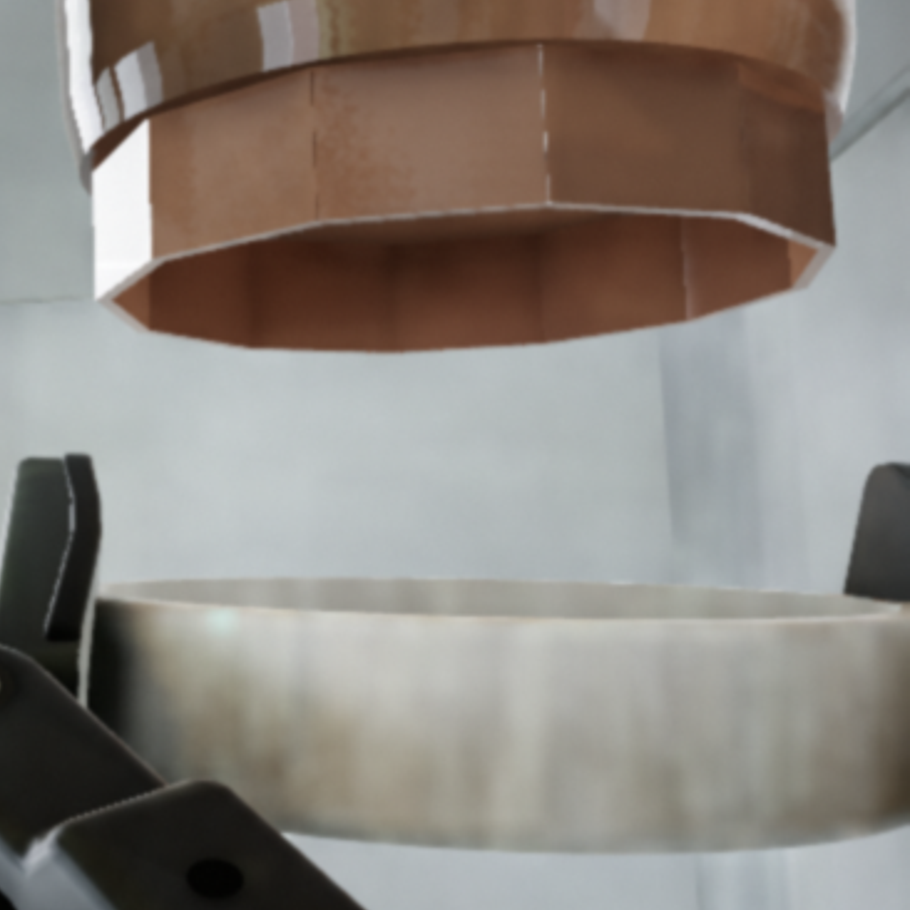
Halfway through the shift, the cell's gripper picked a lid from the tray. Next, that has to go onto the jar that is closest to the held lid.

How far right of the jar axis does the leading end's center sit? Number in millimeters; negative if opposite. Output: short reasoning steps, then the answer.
Leading end at (481,594), jar at (452,294)
Gap along the axis ≈ 28.3 mm
Pushed straight on, it lands at (464,282)
Its miss has a component of 13.0 px right
Scale that way ≈ 10.99 px/mm
Offset = 13.0 / 10.99 = 1.2 mm
Answer: 1.2
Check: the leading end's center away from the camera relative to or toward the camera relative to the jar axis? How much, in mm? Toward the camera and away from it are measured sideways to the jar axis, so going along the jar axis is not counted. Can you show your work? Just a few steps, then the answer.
Leading end at (481,594), jar at (452,294)
Gap along the axis ≈ 28.3 mm
Pushed straight on, it lands at (464,282)
Its miss has a component of 10.6 px toward the camera
Scale that way ≈ 2.14 px/mm
Offset = 10.6 / 2.14 = 5.0 mm
Answer: 5.0 mm toward
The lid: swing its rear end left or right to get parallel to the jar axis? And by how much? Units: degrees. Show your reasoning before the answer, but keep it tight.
Leading end at (481,594)
10 mm back along its center line: (481,707)
If it were straight, that would be at (487,708)
The difference has a component of 6.0 px left
At about 11.56 px/mm, that's 6.0 / 11.56 = 0.5 mm
Its rear end leans asin(0.5 / 10) = 3° that way, so its leading end points right
Answer: 3 degrees right
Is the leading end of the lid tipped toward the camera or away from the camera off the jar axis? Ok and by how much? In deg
4 degrees toward
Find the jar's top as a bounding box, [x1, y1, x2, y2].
[102, 204, 830, 354]
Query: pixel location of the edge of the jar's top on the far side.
(456,352)
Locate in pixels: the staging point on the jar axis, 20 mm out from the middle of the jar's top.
(463,506)
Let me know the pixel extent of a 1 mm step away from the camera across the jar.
2.1
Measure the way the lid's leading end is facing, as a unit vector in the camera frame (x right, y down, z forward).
[0.01, -1.00, 0.06]
